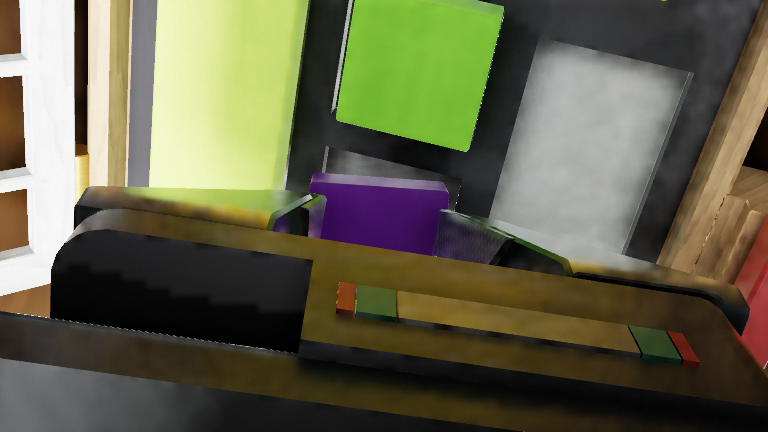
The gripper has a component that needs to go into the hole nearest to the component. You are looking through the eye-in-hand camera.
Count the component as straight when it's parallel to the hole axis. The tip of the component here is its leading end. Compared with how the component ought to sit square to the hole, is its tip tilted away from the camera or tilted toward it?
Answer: Away from the camera

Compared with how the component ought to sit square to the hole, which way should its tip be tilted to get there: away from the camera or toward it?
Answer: Toward it

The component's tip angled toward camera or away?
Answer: away

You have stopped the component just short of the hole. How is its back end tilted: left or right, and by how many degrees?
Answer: Right, 6.3°

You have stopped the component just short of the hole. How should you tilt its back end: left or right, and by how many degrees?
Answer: Left, 6.3°

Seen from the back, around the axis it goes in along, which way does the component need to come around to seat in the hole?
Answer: Clockwise

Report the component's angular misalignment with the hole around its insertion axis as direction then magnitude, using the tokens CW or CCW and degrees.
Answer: CCW 6.8

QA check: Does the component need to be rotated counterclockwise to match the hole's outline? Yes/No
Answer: No

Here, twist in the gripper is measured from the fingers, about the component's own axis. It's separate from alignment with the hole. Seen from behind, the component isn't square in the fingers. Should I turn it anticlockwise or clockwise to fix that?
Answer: clockwise

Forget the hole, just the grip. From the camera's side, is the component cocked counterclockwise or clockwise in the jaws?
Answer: counterclockwise
